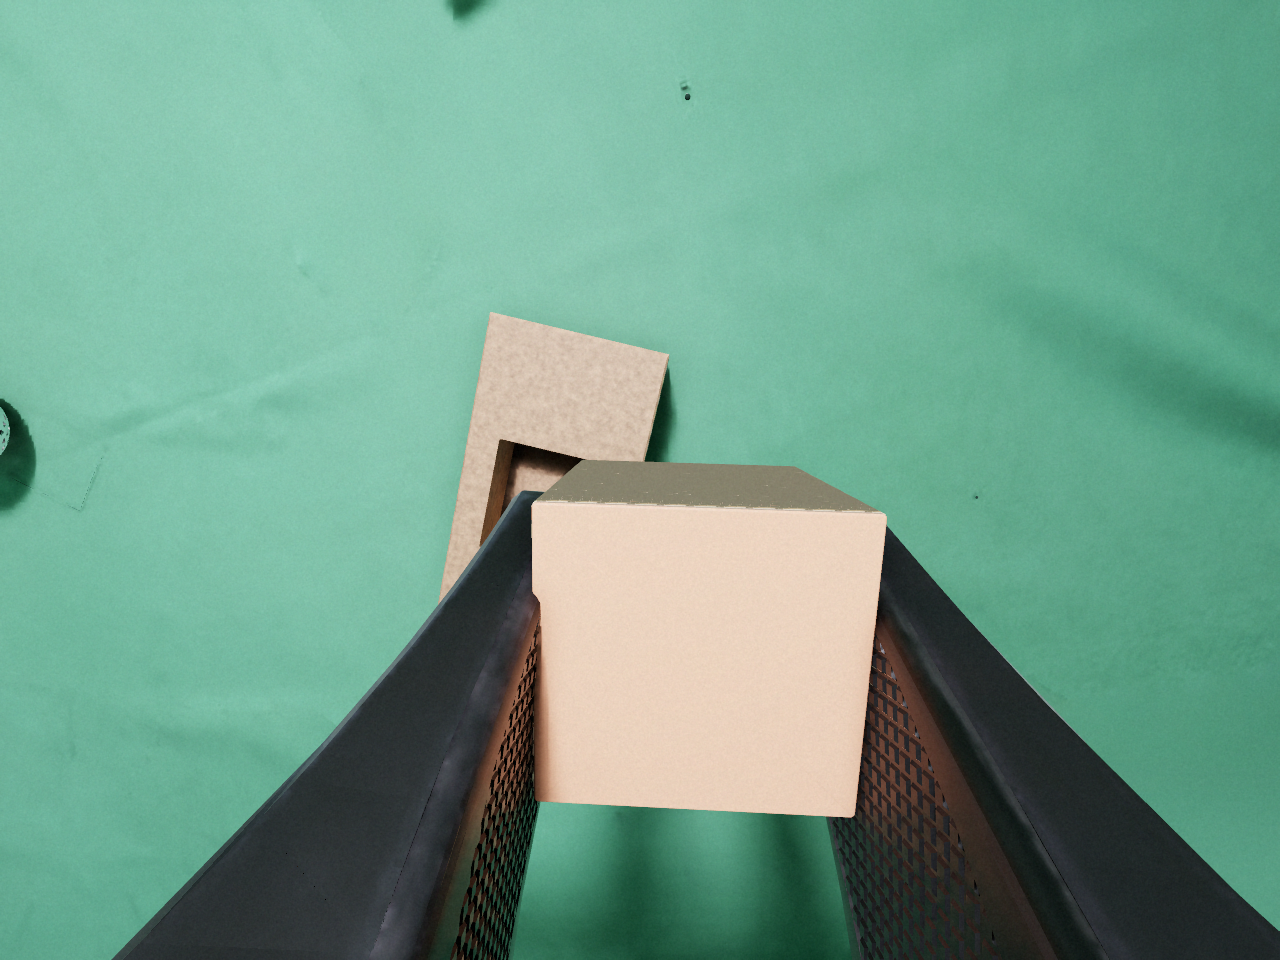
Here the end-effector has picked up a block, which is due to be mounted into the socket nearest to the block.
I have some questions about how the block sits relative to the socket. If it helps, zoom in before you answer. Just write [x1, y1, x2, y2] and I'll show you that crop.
[340, 70, 1030, 760]
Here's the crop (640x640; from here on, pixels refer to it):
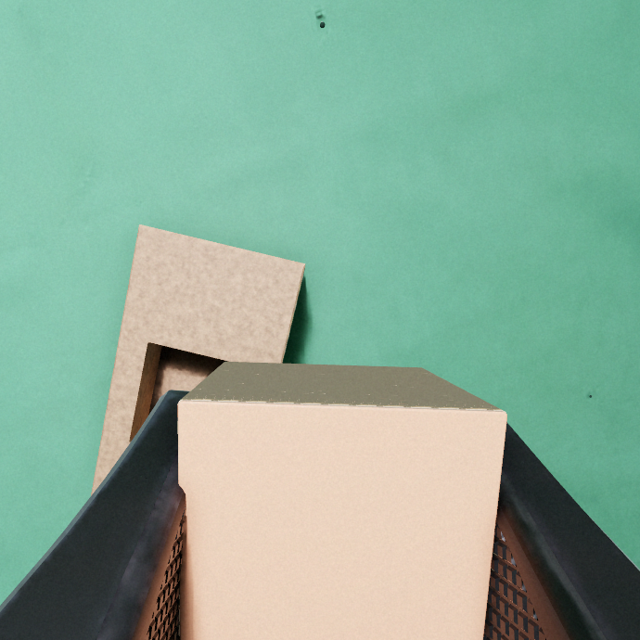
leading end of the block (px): [319, 456]
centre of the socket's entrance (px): [191, 405]
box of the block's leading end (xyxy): [221, 360, 423, 547]
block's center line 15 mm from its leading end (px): [324, 494]
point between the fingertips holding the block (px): [323, 451]
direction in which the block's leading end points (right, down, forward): [0.03, -0.16, 0.99]
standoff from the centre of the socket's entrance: 76.6 mm
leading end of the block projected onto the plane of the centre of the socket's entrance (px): [309, 379]
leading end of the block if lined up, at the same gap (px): [87, 505]
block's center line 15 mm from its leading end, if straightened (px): [323, 494]
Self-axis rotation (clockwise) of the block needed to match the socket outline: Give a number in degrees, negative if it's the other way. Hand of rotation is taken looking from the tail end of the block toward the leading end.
12
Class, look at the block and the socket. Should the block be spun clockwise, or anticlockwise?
clockwise
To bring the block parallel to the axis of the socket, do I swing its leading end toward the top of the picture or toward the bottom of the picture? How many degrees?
0°
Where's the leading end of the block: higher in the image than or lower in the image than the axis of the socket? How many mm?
higher, 8.8 mm
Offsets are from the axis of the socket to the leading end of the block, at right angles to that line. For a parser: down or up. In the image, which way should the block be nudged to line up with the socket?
down
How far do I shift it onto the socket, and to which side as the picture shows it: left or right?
37.9 mm to the left
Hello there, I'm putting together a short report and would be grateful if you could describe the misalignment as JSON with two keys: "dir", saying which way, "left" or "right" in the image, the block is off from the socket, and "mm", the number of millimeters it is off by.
{"dir": "right", "mm": 37.9}
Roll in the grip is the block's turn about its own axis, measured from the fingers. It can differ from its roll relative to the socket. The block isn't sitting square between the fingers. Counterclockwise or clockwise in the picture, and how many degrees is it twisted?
Counterclockwise, 2°
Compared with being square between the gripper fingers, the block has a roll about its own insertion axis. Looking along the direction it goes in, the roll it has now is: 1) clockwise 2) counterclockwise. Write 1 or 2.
2
